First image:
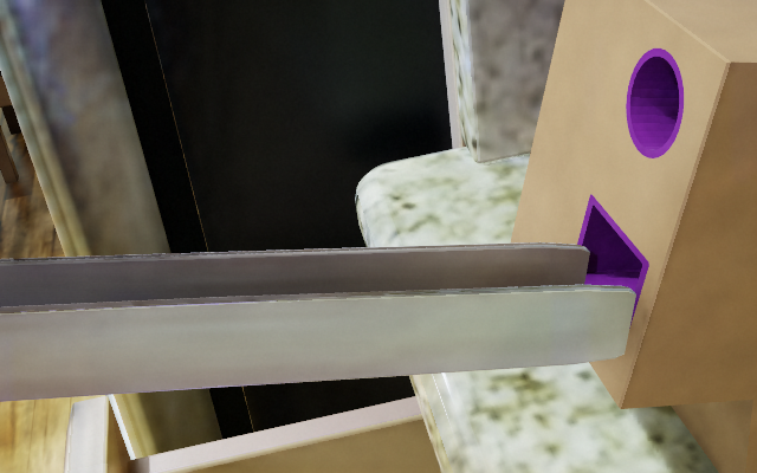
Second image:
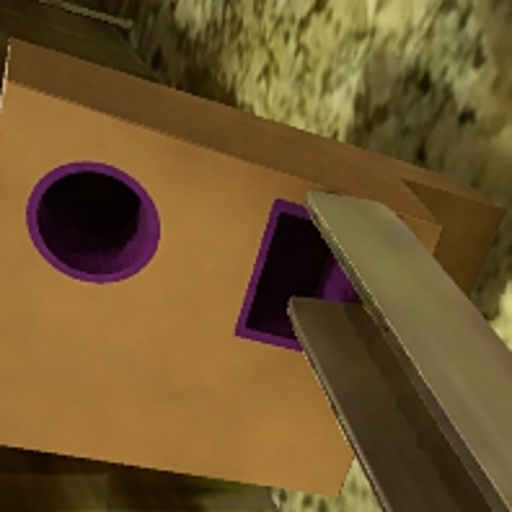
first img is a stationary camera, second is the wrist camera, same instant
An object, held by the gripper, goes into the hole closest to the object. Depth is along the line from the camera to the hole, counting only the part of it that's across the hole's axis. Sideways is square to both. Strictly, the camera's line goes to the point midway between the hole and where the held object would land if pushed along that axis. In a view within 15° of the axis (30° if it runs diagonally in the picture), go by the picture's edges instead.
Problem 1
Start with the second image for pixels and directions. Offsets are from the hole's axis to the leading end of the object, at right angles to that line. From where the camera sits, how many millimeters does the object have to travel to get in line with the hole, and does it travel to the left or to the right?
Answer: 7.9 mm, to the left
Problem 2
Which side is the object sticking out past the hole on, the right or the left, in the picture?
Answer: right
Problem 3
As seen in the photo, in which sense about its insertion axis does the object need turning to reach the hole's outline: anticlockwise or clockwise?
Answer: clockwise
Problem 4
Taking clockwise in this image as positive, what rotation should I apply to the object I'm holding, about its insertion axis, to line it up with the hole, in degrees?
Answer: +8.5°
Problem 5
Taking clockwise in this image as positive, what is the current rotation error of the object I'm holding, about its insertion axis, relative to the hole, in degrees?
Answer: -8.5°
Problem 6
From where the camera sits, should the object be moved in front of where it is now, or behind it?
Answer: behind
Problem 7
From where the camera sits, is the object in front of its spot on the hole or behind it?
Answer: in front
